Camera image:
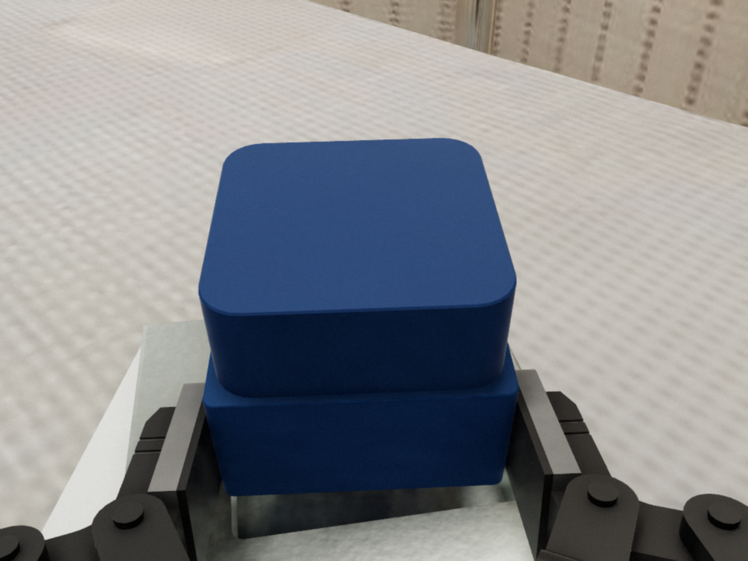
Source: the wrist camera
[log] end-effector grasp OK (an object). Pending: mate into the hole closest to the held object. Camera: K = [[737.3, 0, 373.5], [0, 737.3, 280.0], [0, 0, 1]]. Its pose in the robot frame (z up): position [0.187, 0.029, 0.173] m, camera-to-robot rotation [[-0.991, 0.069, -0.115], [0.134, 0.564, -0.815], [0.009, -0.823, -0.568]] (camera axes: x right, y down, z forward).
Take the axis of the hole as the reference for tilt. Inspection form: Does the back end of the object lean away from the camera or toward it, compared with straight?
The back end leans 6° toward the camera.
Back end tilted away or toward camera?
toward
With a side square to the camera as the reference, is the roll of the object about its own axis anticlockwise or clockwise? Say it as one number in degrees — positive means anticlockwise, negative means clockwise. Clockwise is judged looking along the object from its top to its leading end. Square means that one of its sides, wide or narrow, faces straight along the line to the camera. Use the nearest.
1
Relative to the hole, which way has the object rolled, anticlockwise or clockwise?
Clockwise
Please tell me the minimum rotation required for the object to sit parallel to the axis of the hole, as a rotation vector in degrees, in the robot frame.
[6, -2, 0]
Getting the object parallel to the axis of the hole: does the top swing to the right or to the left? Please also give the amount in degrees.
1 deg right
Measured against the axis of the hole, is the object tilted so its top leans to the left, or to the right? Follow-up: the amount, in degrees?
1 deg left
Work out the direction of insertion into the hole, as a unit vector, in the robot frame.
[0.00, 0.00, -1.00]
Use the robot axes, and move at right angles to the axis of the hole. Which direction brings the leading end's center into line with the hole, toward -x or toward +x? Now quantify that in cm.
0.01 cm -x
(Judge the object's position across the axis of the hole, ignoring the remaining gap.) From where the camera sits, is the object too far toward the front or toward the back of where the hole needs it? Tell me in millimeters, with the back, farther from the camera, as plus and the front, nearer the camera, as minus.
+2.8 mm
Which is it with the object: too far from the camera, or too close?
Too far from the camera, 2.8 mm.
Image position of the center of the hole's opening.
(361, 411)
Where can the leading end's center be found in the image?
(360, 383)
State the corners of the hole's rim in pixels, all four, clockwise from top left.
(227, 343), (453, 319), (531, 498), (232, 540)
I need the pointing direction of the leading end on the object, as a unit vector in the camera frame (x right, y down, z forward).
[0.01, 0.76, 0.66]
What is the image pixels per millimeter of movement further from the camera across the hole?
2.7
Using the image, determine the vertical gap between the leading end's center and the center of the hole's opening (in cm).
0.73
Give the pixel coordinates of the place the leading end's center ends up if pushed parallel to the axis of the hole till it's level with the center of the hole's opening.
(360, 404)
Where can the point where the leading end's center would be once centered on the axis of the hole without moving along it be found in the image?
(361, 390)
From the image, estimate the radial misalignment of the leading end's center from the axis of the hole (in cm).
0.28
